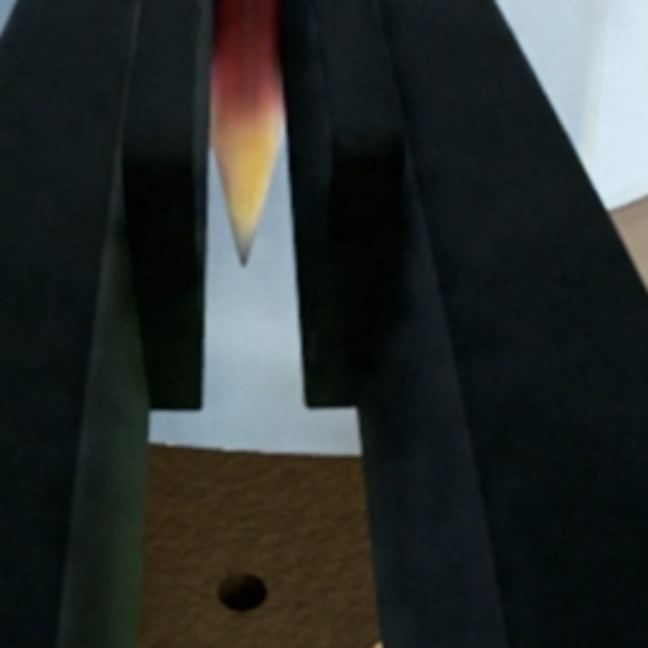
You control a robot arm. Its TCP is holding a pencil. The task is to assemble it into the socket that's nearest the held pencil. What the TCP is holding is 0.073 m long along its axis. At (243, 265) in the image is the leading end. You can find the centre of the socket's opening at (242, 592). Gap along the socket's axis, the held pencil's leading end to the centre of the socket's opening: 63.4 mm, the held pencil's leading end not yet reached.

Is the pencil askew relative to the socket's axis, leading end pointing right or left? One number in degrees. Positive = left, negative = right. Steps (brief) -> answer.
Leading end at (243, 265)
20 mm back along its center line: (245, 77)
If it were straight, that would be at (243, 88)
The difference has a component of 2.4 px right
At about 11.6 px/mm, that's 2.4 / 11.6 = 0.2 mm
Its back end leans asin(0.2 / 20) = 1° that way, so its leading end points left
Answer: 1
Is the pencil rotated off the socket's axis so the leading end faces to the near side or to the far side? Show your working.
Leading end at (243, 265)
20 mm back along its center line: (245, 77)
If it were straight, that would be at (243, 88)
The difference has a component of 11.5 px to the far side
At about 5.58 px/mm, that's 11.5 / 5.58 = 2.1 mm
Its back end leans asin(2.1 / 20) = 6° that way, so its leading end points to the near side
Answer: near side
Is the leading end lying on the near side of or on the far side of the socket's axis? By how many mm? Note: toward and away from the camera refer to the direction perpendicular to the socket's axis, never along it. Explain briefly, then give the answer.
Leading end at (243, 265), socket at (242, 592)
Gap along the axis ≈ 63.4 mm
Pushed straight in, it lands at (244, 583)
Its miss has a component of 9.1 px to the far side
Scale that way ≈ 5.69 px/mm
Offset = 9.1 / 5.69 = 1.6 mm
Answer: far side, 1.6 mm
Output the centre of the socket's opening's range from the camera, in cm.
13.9 cm
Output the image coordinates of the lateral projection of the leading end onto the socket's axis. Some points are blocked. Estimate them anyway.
(240, 275)
